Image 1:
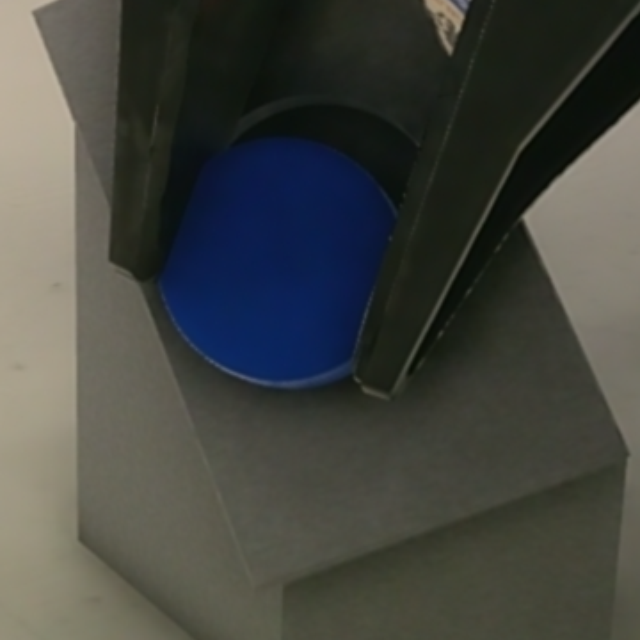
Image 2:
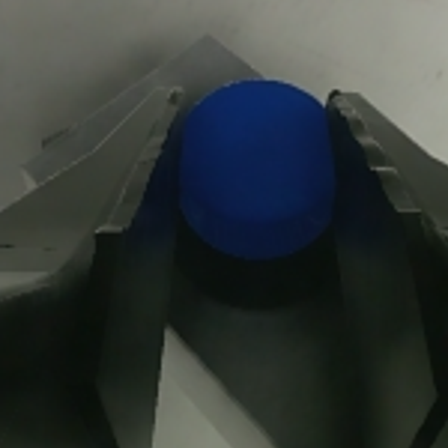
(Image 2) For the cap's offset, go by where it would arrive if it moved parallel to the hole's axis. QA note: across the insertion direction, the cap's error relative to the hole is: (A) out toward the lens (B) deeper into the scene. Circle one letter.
B
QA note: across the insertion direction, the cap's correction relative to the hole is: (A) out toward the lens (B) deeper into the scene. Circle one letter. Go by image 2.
A
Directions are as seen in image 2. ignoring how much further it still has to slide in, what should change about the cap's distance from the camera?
make it closer
